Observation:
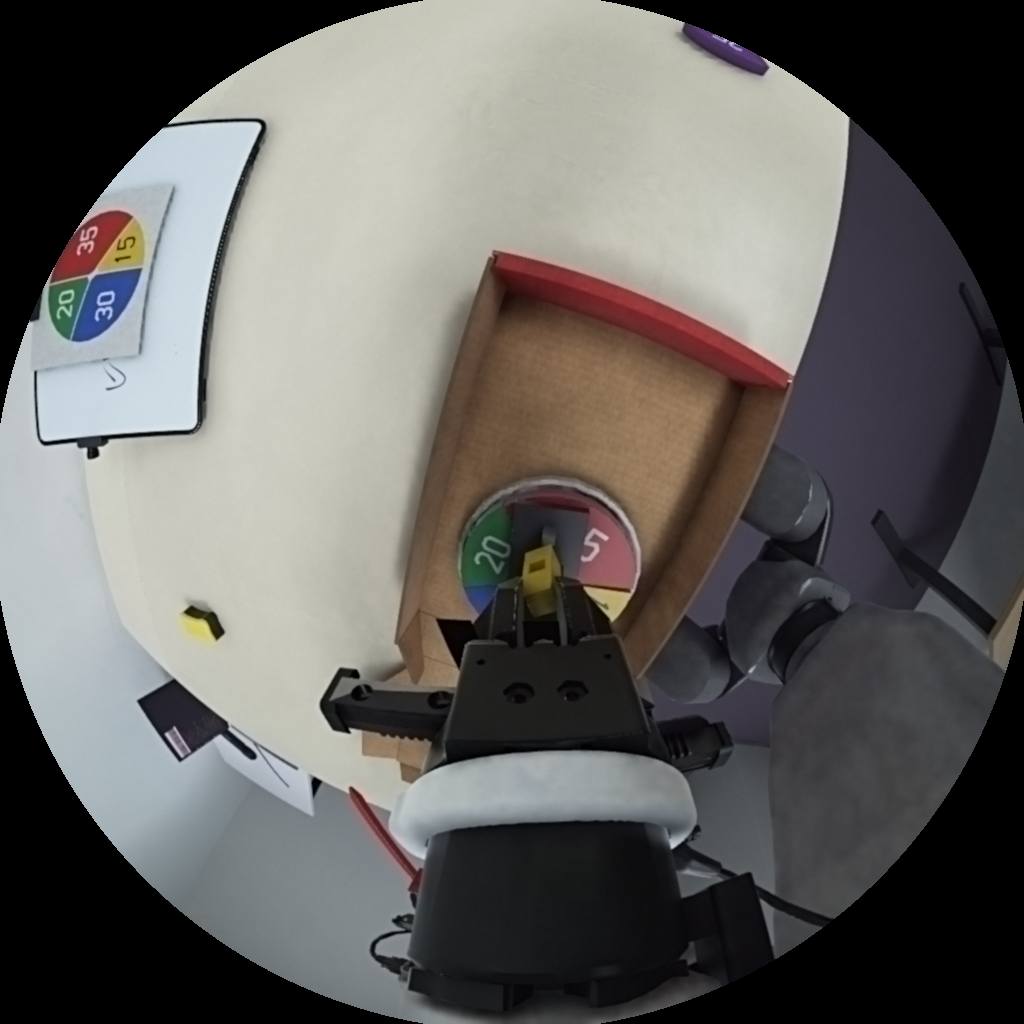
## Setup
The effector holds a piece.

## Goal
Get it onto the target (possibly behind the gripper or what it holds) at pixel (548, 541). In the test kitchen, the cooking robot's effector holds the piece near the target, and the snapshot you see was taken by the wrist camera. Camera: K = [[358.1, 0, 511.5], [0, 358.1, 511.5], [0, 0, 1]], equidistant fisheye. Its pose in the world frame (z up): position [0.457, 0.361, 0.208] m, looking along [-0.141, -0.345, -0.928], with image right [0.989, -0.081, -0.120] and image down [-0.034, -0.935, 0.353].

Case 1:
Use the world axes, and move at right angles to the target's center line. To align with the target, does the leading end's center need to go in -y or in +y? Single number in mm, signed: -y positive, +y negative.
-9.0
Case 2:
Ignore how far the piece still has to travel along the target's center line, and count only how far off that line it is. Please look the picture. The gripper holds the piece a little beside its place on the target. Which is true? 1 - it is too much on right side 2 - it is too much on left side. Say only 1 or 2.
2
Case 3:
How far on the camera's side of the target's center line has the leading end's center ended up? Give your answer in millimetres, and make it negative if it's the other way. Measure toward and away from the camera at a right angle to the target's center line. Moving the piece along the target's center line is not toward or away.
-9.3
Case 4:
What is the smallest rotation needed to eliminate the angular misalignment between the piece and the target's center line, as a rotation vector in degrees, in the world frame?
[0, -2, 0]
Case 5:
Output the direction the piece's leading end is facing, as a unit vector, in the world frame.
[-0.03, -0.01, -1.00]
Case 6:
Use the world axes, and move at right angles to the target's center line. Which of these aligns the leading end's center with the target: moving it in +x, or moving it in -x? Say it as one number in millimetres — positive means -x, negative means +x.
-3.2
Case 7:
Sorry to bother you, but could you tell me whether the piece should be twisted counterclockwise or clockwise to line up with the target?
Clockwise
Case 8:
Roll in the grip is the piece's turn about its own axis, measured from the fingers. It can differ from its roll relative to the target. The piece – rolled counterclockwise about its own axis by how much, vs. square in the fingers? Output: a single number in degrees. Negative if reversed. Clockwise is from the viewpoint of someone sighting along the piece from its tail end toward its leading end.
+20
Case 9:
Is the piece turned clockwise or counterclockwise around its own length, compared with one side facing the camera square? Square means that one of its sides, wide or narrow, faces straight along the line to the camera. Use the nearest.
Counterclockwise
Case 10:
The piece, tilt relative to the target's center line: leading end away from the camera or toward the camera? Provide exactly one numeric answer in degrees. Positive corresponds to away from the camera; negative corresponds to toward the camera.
+1
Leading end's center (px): [543, 560]
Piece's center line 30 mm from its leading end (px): [542, 591]
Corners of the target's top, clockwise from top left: [543, 535], [555, 537], [553, 547], [542, 546]
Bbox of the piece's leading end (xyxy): [525, 544, 560, 575]
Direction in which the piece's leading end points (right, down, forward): [0.09, -0.35, 0.93]
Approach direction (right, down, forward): [0.12, -0.35, 0.93]
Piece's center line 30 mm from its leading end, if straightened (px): [540, 592]
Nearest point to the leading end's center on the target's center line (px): [548, 544]
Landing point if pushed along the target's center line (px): [543, 557]
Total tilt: 2°
